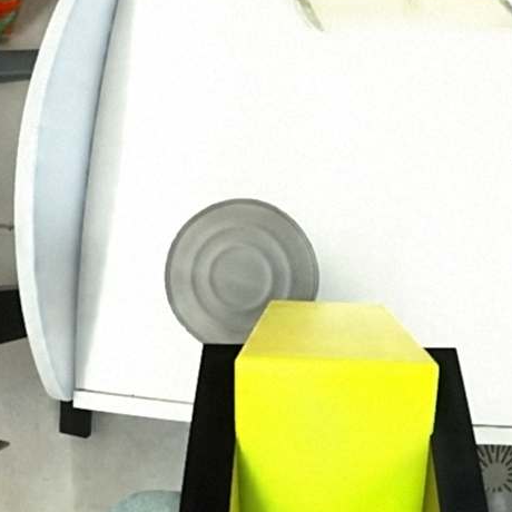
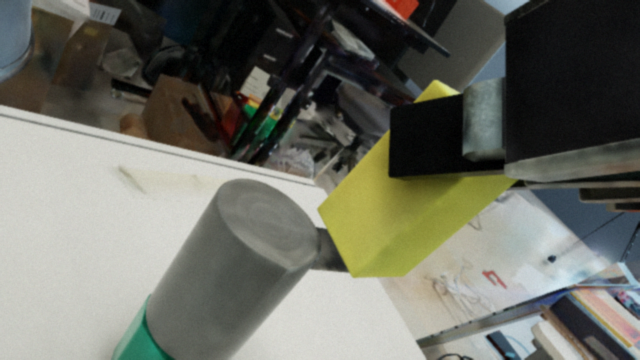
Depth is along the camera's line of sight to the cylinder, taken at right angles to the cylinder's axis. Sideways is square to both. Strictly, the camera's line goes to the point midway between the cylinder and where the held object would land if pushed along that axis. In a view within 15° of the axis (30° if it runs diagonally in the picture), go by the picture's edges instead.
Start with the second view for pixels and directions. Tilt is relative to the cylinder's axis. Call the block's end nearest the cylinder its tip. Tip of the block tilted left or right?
Left
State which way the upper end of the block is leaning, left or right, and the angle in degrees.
Right, 4 degrees
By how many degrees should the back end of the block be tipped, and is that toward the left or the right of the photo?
4°, toward the left.
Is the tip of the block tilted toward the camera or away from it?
away
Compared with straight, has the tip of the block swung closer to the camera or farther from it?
farther
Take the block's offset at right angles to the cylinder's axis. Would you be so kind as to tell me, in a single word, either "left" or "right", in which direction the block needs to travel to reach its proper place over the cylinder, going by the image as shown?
left
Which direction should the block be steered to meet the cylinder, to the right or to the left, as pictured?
It should be steered to the left.
